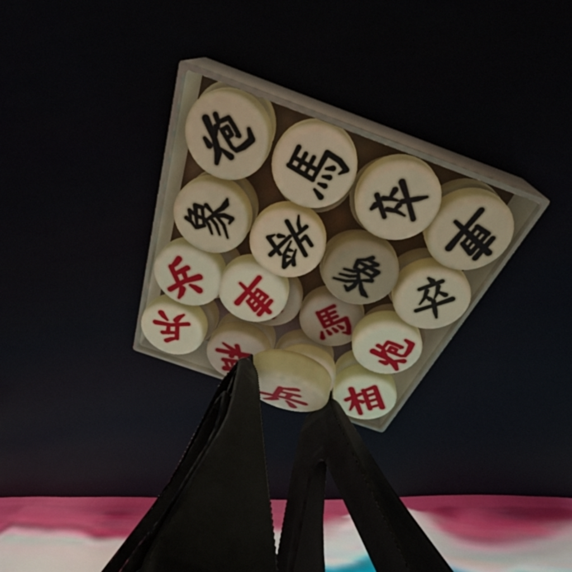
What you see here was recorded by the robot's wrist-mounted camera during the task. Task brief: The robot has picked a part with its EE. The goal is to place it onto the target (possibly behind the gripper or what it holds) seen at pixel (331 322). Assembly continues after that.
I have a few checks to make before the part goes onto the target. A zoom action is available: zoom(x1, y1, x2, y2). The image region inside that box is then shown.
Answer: zoom(210, 200, 430, 420)
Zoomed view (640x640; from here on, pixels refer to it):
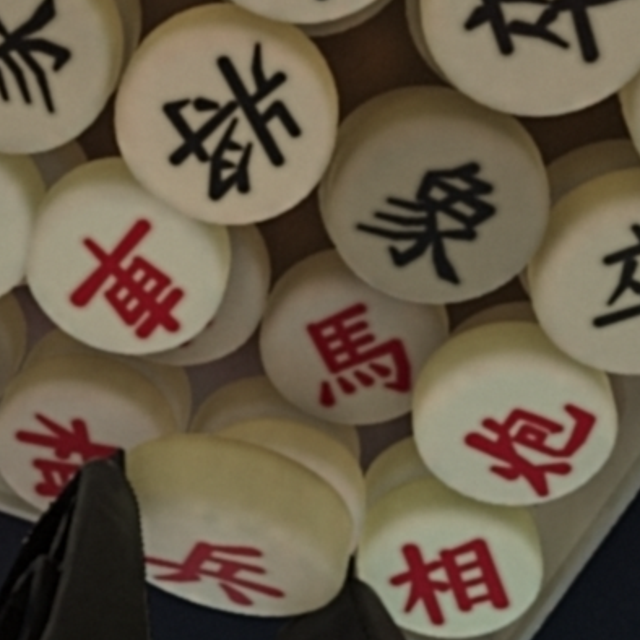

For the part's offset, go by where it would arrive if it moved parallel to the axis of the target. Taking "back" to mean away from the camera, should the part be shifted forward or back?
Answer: back

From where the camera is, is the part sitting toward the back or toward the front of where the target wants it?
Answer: front

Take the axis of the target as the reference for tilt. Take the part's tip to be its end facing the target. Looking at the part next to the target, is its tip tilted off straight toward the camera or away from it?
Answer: Its tip is tilted off toward the camera.

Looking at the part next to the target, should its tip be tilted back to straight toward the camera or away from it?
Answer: Its tip should be tilted back away from the camera.

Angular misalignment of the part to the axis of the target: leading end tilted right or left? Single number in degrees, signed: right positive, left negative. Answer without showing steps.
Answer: 7

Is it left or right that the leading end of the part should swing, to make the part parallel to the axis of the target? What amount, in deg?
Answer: Left, 7°

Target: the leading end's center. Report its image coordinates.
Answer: (237, 490)

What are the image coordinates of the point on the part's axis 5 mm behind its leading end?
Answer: (225, 531)

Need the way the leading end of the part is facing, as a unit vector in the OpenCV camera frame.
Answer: [0.25, -0.77, 0.59]

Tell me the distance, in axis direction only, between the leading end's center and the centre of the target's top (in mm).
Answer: 38.1 mm

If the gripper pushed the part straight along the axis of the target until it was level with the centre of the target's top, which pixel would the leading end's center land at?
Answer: (268, 298)

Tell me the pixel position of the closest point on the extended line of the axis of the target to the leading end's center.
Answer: (342, 557)
